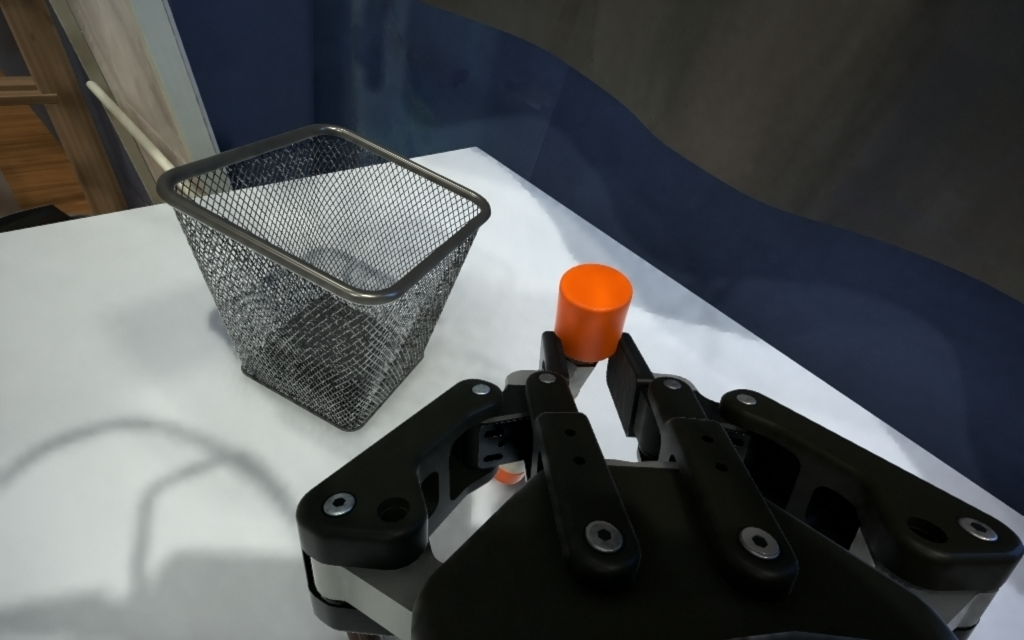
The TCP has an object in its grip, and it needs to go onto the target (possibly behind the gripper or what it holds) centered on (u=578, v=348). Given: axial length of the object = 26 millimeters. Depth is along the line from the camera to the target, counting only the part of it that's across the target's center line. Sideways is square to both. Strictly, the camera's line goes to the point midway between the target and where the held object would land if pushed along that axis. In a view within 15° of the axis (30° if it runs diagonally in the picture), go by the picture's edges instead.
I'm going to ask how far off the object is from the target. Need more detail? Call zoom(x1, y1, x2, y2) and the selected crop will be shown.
zoom(520, 230, 680, 390)
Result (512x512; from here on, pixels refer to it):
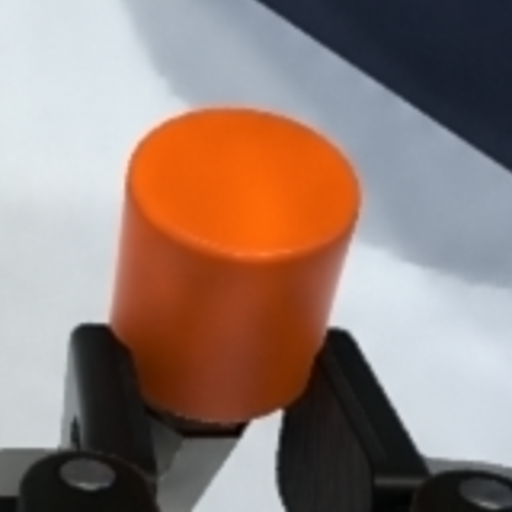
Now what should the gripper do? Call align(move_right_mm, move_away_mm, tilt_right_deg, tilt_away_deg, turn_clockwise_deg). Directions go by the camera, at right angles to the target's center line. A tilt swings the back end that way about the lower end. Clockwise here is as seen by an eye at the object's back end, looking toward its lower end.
align(-0.3, 0.0, 13, 9, 0)
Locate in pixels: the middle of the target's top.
(188, 379)
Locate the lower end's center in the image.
(210, 346)
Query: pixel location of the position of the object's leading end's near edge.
(172, 418)
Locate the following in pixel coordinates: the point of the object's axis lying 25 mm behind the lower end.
(242, 185)
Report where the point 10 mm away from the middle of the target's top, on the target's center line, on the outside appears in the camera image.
(221, 323)
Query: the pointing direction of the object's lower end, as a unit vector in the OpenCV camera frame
[-0.02, 0.71, 0.71]
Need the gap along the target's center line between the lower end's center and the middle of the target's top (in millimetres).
6.1 mm
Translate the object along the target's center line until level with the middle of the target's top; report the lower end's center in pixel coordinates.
(190, 380)
